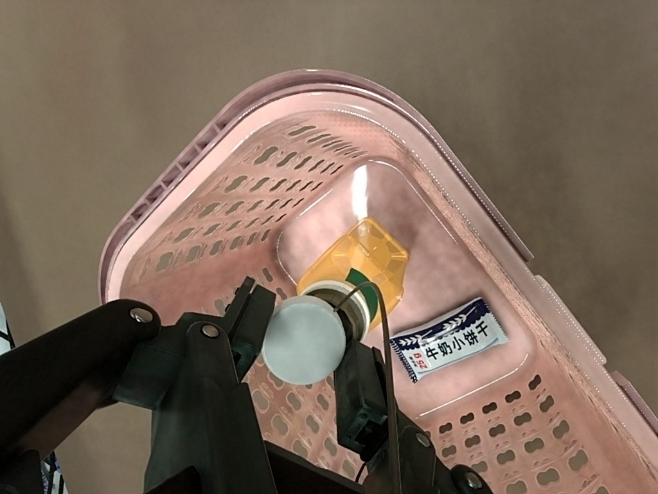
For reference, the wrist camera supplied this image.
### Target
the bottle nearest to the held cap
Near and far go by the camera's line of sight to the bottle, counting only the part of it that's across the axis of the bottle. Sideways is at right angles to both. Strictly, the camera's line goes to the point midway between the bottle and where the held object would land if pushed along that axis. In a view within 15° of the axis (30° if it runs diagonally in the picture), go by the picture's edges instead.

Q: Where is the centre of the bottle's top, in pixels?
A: (323, 330)

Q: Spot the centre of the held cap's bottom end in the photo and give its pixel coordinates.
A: (302, 335)

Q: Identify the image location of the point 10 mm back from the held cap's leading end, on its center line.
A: (303, 342)

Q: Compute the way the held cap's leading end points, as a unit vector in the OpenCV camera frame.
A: [-0.13, -0.09, 0.99]

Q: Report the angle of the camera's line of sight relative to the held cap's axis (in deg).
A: 20°

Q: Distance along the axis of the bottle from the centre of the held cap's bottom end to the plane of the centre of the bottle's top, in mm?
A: 9.7 mm

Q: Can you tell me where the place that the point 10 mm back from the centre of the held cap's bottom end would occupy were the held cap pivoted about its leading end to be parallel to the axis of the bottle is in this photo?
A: (295, 345)

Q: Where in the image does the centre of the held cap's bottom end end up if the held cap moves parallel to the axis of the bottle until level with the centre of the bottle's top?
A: (308, 326)

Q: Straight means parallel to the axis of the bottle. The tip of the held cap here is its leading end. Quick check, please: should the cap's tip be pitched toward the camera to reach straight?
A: Yes

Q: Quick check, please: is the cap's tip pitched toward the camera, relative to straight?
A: No

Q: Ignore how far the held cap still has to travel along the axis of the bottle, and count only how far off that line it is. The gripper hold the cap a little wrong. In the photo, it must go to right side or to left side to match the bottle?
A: Right side

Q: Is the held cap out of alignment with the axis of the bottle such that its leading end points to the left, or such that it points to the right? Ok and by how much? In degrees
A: left, 14°
